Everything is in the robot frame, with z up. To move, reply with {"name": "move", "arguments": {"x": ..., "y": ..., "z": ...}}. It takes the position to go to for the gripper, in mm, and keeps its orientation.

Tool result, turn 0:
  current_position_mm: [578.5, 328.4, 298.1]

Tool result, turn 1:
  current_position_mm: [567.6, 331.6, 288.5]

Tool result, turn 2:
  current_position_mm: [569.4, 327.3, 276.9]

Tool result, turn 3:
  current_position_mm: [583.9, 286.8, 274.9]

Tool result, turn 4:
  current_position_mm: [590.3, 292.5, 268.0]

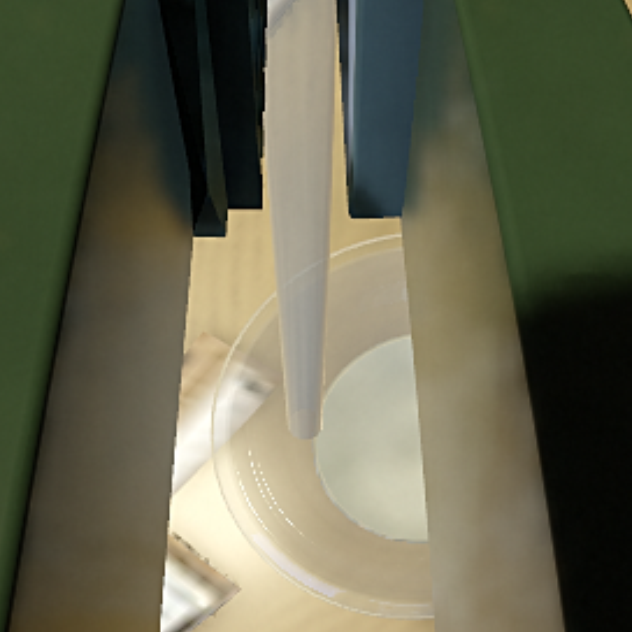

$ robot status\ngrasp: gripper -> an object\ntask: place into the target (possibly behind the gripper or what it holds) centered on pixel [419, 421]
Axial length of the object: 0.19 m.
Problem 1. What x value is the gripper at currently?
590.3 mm
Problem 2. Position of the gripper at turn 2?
[569.4, 327.3, 276.9]
